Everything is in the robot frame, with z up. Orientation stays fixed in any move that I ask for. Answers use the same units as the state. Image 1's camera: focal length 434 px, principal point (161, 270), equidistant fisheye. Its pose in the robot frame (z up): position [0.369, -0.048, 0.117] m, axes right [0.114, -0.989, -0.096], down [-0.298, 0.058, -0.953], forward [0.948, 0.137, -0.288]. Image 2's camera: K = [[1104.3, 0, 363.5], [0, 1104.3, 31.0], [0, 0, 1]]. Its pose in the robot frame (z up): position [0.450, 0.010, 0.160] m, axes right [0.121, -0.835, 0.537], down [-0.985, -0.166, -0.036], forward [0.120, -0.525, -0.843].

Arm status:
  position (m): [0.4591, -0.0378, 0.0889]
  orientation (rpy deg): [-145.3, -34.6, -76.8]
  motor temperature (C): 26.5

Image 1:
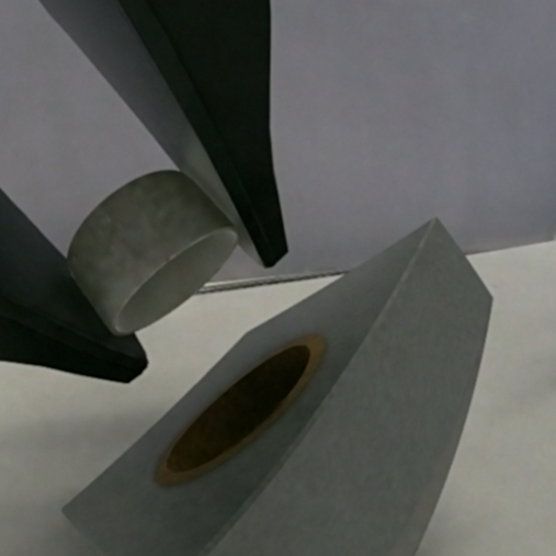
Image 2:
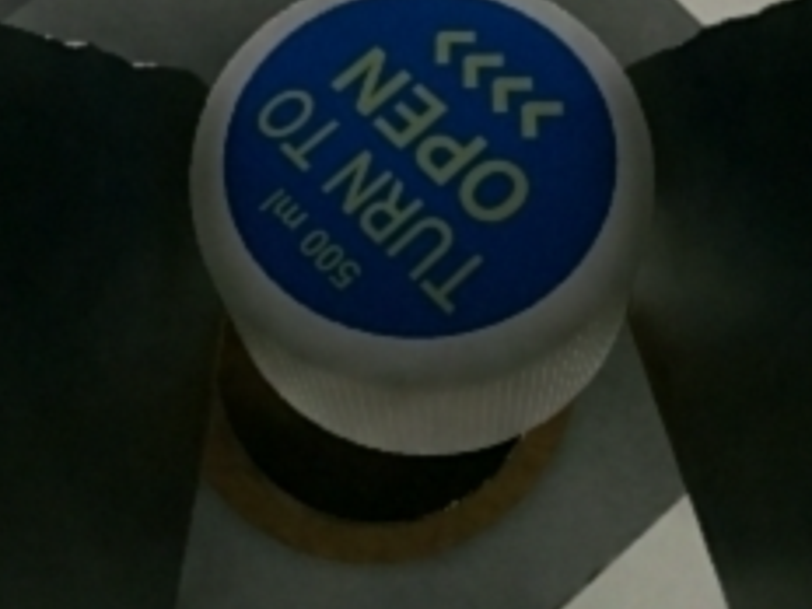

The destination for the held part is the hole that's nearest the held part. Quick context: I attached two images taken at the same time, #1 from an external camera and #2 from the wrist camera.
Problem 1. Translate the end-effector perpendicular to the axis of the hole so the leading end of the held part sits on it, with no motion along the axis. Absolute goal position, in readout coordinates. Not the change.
[0.4547, -0.0328, 0.0862]

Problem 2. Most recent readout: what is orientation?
[-145.3, -34.6, -76.8]
